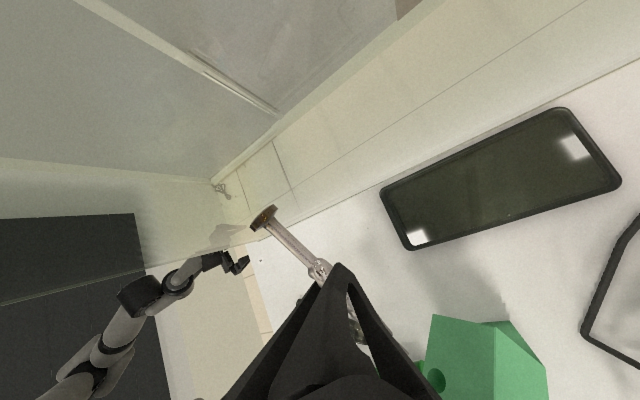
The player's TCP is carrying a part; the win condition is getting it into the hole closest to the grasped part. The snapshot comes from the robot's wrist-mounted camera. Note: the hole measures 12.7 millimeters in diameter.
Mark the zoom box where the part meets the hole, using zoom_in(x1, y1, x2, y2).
zoom_in(400, 300, 500, 400)
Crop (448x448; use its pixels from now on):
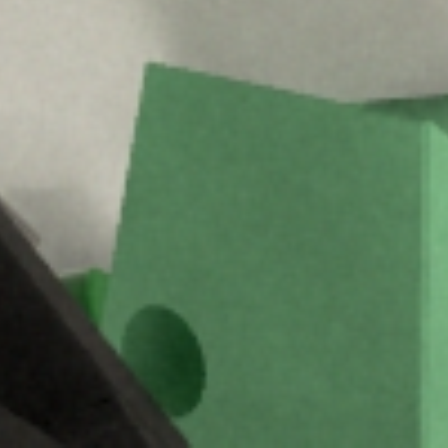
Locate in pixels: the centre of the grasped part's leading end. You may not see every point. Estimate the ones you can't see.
(34, 240)
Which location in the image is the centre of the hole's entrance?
(162, 359)
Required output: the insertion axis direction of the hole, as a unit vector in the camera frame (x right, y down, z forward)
[0.77, 0.62, 0.15]
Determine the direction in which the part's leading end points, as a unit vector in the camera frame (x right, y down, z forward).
[0.71, 0.70, 0.08]
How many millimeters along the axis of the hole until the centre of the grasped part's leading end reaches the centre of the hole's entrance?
29 mm
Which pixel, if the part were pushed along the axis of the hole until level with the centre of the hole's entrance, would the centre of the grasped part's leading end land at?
(171, 338)
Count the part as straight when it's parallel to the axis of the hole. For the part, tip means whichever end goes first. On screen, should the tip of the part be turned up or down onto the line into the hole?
up
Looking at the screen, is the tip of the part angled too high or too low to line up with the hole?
Too low
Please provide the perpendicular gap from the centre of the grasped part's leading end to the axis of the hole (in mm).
3 mm
